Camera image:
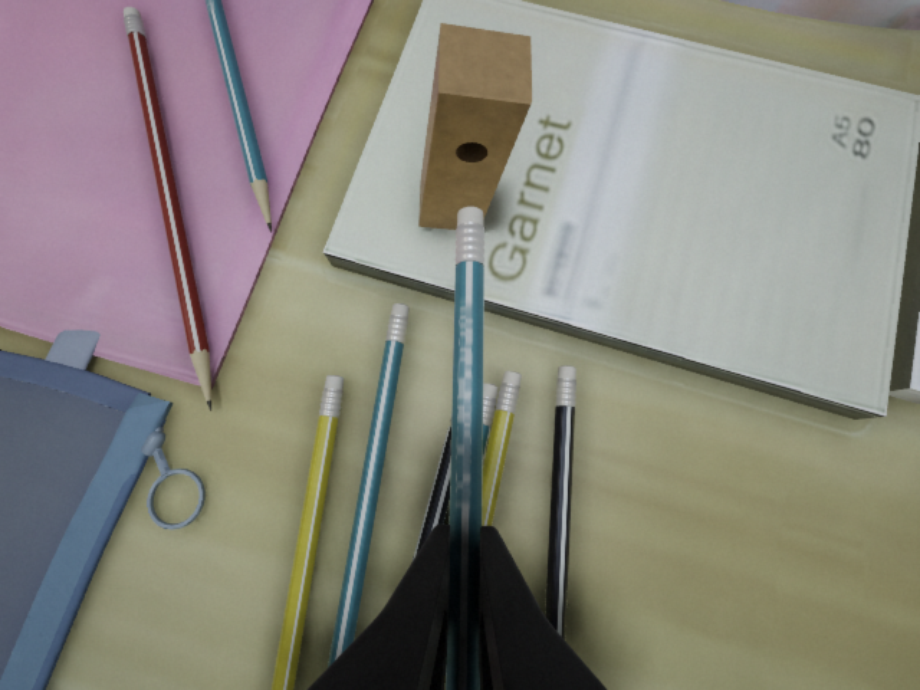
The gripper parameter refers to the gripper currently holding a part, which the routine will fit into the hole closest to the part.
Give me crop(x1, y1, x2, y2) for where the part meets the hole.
crop(280, 20, 620, 360)
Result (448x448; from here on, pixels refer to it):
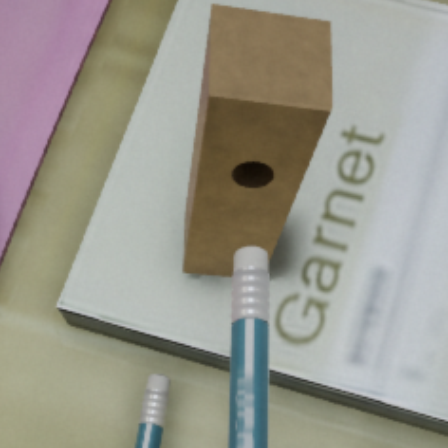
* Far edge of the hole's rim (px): (252, 188)
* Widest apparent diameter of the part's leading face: 34 px
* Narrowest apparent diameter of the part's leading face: 17 px
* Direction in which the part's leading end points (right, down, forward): [0.02, -0.97, 0.24]
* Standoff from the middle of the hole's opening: 21.8 mm
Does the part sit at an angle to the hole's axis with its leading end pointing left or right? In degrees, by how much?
0°
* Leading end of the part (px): (251, 252)
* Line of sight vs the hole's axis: 54°
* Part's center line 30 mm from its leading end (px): (248, 400)
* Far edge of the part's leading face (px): (251, 261)
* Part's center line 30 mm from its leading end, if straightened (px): (249, 400)
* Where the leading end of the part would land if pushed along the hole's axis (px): (252, 154)
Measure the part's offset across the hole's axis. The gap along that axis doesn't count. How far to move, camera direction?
6.6 mm away from the camera.
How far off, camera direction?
6.6 mm too close to the camera.
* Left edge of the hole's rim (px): (231, 175)
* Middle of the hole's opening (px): (252, 175)
